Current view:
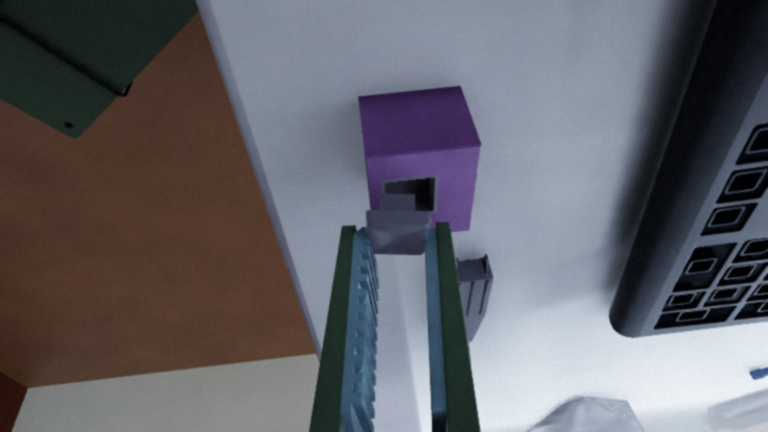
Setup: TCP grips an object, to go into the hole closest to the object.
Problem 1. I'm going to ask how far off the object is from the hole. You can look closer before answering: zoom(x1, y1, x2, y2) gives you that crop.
zoom(310, 140, 450, 280)
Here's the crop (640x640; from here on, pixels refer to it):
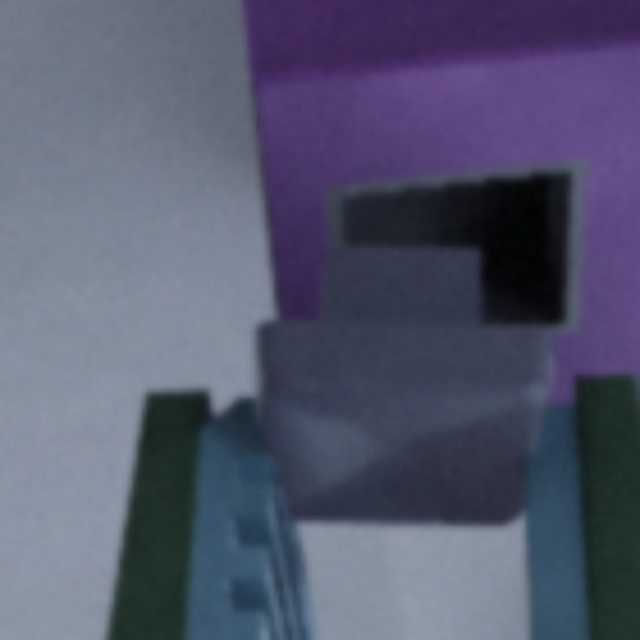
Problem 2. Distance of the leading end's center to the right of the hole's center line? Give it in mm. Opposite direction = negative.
-3.7
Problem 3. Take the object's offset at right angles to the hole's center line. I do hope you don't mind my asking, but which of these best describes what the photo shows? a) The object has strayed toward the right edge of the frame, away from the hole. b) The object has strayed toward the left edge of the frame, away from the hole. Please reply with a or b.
b
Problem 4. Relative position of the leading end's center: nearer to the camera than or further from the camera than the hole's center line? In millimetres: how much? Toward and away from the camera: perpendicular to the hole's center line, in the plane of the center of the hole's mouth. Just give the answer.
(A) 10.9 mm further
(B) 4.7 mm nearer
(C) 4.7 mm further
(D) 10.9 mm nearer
B
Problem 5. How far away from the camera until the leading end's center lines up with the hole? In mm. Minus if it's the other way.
+4.7
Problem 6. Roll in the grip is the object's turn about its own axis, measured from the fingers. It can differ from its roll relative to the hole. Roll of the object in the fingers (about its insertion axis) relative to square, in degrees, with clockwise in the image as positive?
7°
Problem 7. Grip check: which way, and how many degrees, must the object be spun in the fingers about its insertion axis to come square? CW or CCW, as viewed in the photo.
CCW 7°
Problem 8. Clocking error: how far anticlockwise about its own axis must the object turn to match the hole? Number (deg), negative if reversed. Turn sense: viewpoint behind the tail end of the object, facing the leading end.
+4
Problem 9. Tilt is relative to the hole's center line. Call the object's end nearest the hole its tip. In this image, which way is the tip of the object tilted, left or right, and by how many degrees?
Right, 8 degrees
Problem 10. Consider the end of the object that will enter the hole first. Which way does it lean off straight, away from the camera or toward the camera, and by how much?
Toward the camera, 9°
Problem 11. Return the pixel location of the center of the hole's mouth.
(457, 262)
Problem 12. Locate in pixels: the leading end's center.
(398, 289)
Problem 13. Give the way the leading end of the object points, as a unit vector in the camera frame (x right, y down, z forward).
[0.01, -0.86, 0.52]
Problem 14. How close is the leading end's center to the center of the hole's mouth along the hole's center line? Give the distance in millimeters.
5.5 mm
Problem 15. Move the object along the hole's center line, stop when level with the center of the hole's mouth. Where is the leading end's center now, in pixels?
(386, 220)
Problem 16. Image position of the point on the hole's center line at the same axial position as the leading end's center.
(470, 330)
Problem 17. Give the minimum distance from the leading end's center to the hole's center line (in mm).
6.0 mm
